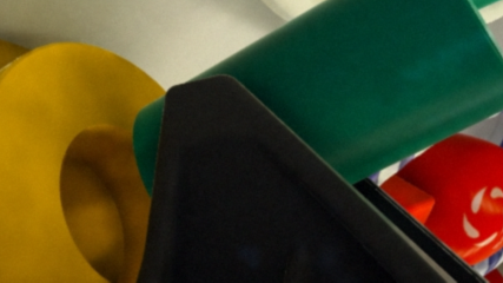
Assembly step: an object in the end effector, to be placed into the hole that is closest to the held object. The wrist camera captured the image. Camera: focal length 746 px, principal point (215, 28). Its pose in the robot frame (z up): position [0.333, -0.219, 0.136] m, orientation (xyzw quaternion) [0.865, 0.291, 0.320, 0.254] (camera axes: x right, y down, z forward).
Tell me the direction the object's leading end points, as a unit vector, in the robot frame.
[-0.12, -0.97, -0.23]
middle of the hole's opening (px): (124, 203)
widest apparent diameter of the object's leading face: 161 px
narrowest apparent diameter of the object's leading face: 71 px
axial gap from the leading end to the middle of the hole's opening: 14 mm
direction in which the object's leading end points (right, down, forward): [-0.81, 0.49, 0.32]
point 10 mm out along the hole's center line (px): (162, 186)
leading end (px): (181, 176)

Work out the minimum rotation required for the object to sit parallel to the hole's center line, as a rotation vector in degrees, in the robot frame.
[8, -2, 6]

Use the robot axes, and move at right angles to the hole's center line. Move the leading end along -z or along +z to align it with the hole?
+z
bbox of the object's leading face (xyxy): [130, 105, 227, 252]

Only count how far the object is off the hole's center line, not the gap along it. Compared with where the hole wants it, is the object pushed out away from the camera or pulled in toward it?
Pushed out

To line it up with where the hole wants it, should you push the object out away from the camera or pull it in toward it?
Pull in

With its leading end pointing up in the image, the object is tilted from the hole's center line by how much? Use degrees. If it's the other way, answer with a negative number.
-4.2

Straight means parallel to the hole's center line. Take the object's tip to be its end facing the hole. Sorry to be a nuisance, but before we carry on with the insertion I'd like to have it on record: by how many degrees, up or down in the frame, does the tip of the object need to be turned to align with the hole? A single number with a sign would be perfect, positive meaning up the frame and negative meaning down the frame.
+4.2°

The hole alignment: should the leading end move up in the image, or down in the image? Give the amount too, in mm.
0 mm
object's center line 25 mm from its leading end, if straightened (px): (292, 128)

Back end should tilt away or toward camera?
toward

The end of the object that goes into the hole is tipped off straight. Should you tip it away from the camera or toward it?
away
